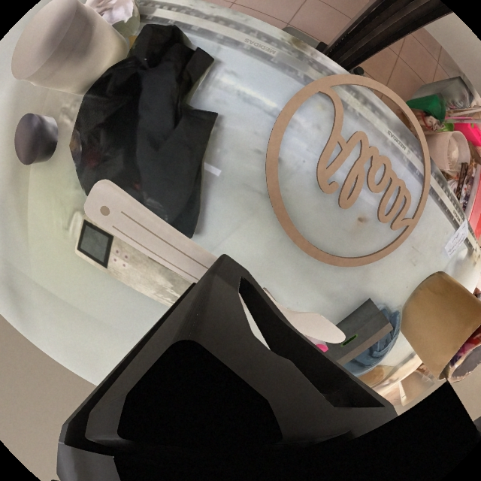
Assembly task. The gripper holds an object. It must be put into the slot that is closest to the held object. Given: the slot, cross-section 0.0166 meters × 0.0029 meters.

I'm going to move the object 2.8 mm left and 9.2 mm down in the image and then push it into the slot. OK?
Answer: No. That move goes the wrong way. Twist the object 5.4° counterclockwise, as seen from its tail end. Move the object 2.8 mm left and 9.2 mm up in the image. Then guide it straight in.
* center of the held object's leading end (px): [342, 341]
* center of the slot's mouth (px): [349, 340]
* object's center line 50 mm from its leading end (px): [316, 327]
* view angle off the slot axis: 22.7°
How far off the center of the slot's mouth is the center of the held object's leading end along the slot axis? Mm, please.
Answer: Hard to tell at this size: roughly 20 to 44 mm. A closer look would settle it.
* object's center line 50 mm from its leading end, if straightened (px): [316, 325]
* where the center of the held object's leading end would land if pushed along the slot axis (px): [354, 347]
